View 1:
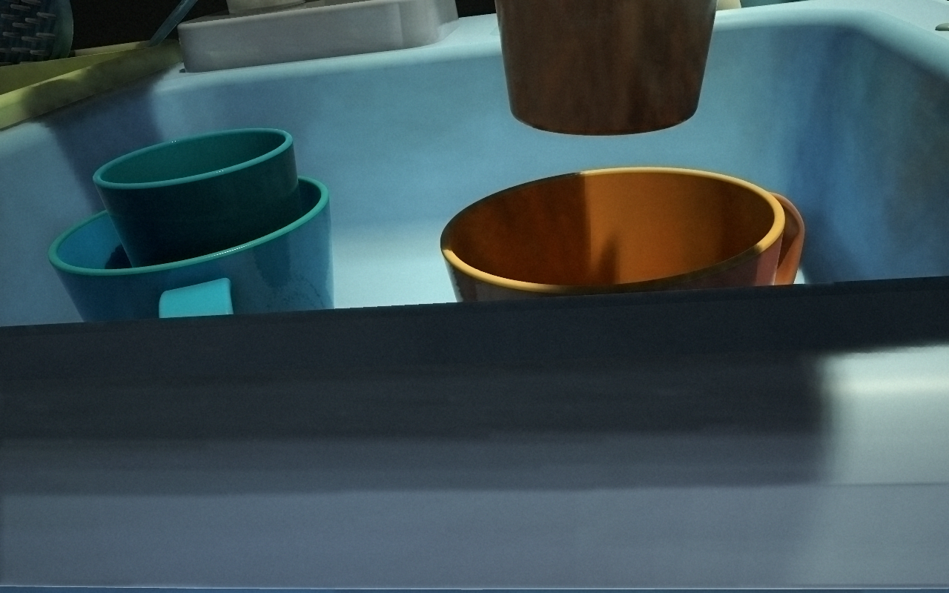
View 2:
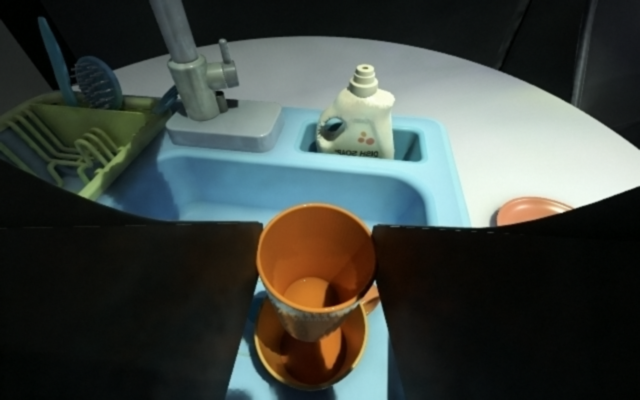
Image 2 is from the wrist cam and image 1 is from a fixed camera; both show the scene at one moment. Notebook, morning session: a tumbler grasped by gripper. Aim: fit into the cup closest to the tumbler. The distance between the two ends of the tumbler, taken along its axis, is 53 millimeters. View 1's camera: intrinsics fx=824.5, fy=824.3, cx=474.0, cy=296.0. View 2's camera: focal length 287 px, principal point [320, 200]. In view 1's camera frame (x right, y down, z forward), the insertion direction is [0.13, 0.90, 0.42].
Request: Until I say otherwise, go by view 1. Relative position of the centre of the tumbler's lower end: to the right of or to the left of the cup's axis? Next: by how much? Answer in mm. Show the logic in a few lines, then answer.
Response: Bottom at [602, 112], cup at [605, 217]
Gap along the axis ≈ 18.2 mm
Pushed straight in, it lands at [609, 216]
Its miss has a component of 3.4 px to the right
Scale that way ≈ 5.83 px/mm
Offset = 3.4 / 5.83 = 0.6 mm
=> right, 0.6 mm
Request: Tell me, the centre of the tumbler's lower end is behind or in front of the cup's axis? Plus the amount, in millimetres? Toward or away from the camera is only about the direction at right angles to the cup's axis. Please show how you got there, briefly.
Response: View 1: bottom at [602, 112], cup at [605, 217]
View 2: bottom at [311, 307], cup at [311, 322]
Let g be the gap along the axis, d the offset away from view 1's camera, and s the offset to the right in view 1
s ≈ 0.6 mm
In view 1 it looks 17.3 mm out along the axis: 0.94 g + 0.35 d = 17.3
In view 2 it looks 6.4 mm out along the axis: 0.33 g + 0.91 d - 0.24 s = 6.4
Solving: g = 18.2 mm, d = 0.6 mm
=> behind, 0.6 mm
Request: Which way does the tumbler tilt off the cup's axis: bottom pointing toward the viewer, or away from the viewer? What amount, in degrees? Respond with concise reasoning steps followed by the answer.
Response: Bottom at [602, 112]
10 mm back along its center line: [603, 50]
If it were straight, that would be at [598, 50]
The difference has a component of 0.2 px toward the viewer
At about 1.05 px/mm, that's 0.2 / 1.05 = 0.2 mm
Its tail end leans asin(0.2 / 10) = 1° that way, so its bottom points away from the viewer
=> away, 1 deg
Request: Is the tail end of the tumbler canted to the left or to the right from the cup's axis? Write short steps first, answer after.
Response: Bottom at [602, 112]
10 mm back along its center line: [603, 50]
If it were straight, that would be at [598, 50]
The difference has a component of 5.5 px to the right
At about 6.36 px/mm, that's 5.5 / 6.36 = 0.9 mm
Its tail end leans asin(0.9 / 10) = 5° that way, so its bottom points to the left
=> right
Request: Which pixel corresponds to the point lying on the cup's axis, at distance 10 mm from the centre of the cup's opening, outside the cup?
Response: [601, 162]
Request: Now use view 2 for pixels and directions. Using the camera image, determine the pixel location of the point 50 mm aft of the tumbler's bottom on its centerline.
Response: [317, 253]
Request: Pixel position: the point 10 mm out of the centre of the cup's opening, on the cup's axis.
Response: [310, 315]
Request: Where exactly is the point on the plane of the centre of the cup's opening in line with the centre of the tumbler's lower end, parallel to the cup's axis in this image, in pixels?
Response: [312, 321]
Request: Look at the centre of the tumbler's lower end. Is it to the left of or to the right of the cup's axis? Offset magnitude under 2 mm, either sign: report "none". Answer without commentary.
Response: none
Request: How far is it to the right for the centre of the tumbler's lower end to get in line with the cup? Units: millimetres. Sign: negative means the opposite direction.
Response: -0.7
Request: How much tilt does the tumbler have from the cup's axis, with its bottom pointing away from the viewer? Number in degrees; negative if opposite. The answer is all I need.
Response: +2
